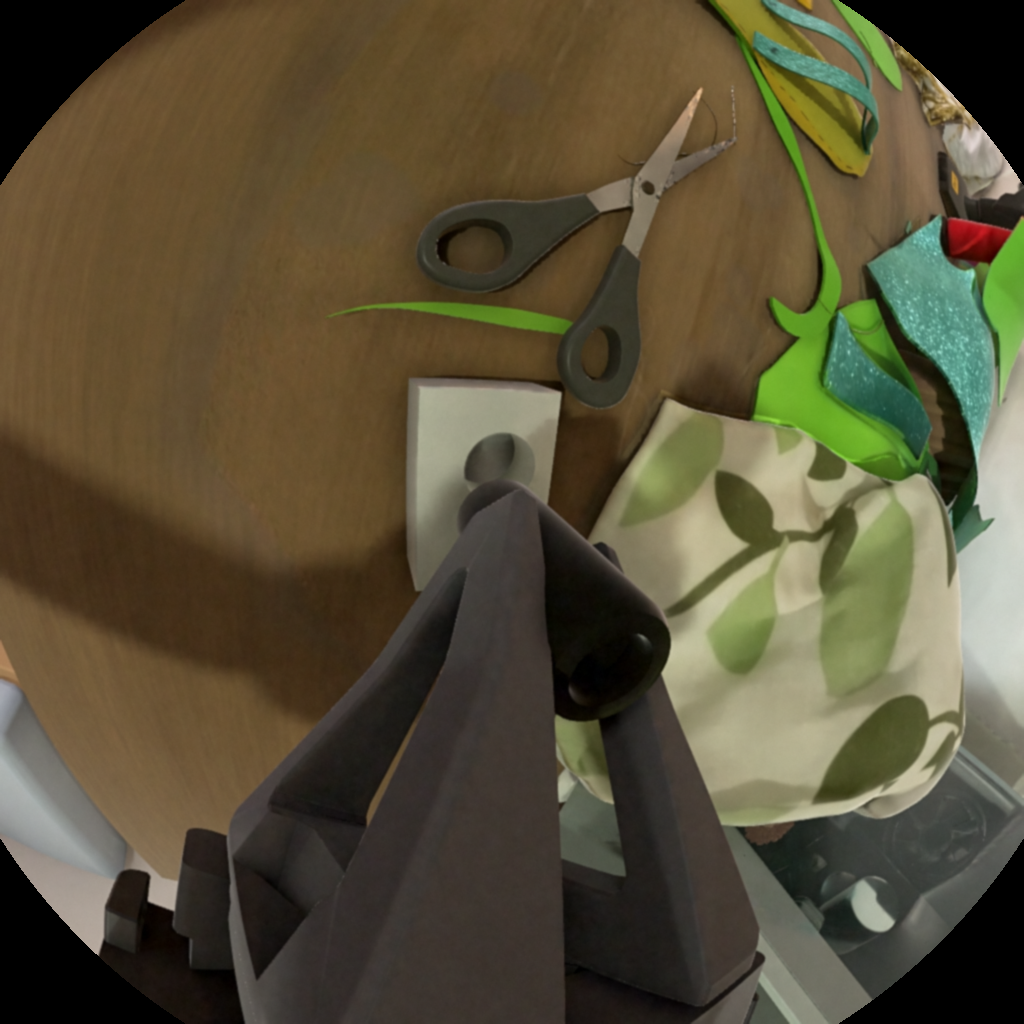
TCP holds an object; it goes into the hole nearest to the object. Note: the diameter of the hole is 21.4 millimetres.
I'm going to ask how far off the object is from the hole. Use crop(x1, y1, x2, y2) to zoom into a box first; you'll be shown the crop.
crop(300, 270, 770, 740)
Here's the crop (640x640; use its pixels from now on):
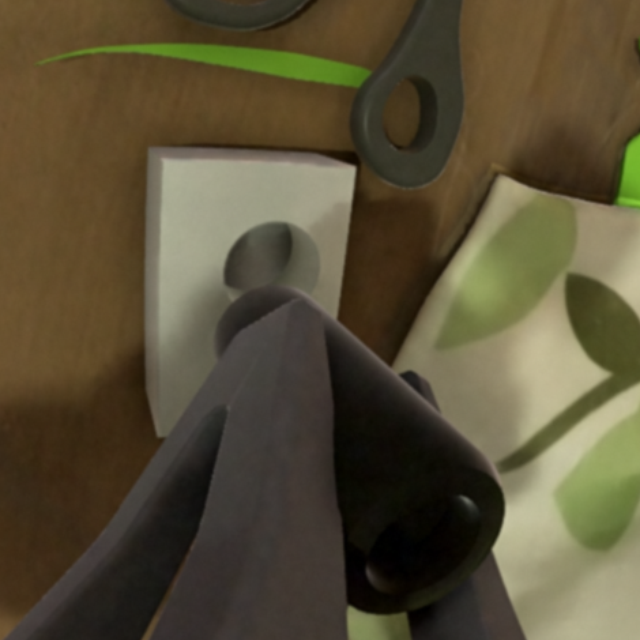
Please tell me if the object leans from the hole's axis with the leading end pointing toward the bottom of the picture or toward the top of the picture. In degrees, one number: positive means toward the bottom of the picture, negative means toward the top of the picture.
+4
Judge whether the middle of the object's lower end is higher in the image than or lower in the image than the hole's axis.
lower
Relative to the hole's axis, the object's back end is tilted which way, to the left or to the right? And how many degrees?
2 degrees left
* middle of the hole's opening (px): (273, 270)
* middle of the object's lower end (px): (268, 337)
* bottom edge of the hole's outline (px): (273, 317)
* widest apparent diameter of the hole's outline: 102 px
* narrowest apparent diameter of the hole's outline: 91 px
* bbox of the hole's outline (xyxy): [223, 221, 320, 317]
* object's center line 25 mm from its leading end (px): (318, 404)
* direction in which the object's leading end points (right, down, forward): [-0.30, -0.34, 0.89]
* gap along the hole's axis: 24.2 mm
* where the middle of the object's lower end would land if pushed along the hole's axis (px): (233, 289)
